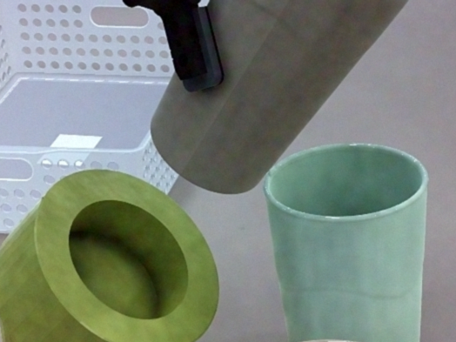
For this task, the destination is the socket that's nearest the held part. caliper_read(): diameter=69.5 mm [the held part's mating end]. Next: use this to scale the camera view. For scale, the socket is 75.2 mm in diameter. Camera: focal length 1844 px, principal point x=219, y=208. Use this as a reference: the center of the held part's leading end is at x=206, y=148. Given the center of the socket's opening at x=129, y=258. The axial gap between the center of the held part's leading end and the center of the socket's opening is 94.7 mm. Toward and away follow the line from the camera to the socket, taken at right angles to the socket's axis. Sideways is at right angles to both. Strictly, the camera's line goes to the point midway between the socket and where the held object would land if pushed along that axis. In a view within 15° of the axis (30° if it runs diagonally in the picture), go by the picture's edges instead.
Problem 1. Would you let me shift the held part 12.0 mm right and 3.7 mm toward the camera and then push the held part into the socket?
No. Tilt the held part's tail end 9.2 degrees right and 5.0 degrees toward the camera, pivoting on its leading end. Then make that move, and guide it straight in.
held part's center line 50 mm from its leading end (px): x=249, y=81
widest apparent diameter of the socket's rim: 136 px
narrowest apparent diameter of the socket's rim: 99 px
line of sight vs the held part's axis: 53.4 degrees
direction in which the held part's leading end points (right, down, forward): [-0.44, 0.65, 0.61]
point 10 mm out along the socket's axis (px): x=138, y=249
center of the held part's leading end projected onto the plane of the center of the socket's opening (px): x=117, y=240
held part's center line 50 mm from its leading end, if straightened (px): x=258, y=95
